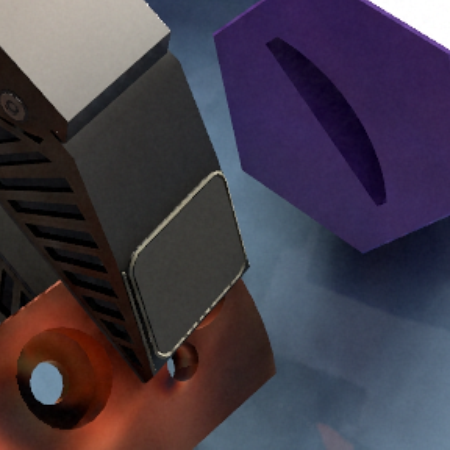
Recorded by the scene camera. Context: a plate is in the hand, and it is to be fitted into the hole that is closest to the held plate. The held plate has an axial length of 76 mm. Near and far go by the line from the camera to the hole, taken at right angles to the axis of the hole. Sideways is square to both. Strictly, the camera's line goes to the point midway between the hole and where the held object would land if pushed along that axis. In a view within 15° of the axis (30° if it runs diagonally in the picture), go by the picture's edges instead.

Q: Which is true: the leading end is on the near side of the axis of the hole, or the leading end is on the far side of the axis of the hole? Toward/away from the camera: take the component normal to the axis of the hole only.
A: far side
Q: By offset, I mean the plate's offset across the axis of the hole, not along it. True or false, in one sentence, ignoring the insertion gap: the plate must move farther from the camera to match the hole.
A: False, it must not move farther from the camera.
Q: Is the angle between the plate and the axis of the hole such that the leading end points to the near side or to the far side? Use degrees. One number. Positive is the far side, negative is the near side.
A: -5.0
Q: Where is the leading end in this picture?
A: (230,282)
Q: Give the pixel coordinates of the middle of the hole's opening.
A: (336,116)
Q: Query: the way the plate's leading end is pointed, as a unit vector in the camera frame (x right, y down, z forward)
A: [0.65, -0.42, 0.63]
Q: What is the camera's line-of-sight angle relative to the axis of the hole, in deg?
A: 42.4
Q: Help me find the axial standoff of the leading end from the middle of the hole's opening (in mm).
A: 31.3
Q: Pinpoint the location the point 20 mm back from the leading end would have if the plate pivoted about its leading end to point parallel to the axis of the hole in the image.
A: (160,346)
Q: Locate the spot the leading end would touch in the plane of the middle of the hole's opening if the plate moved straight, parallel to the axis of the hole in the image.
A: (325,196)
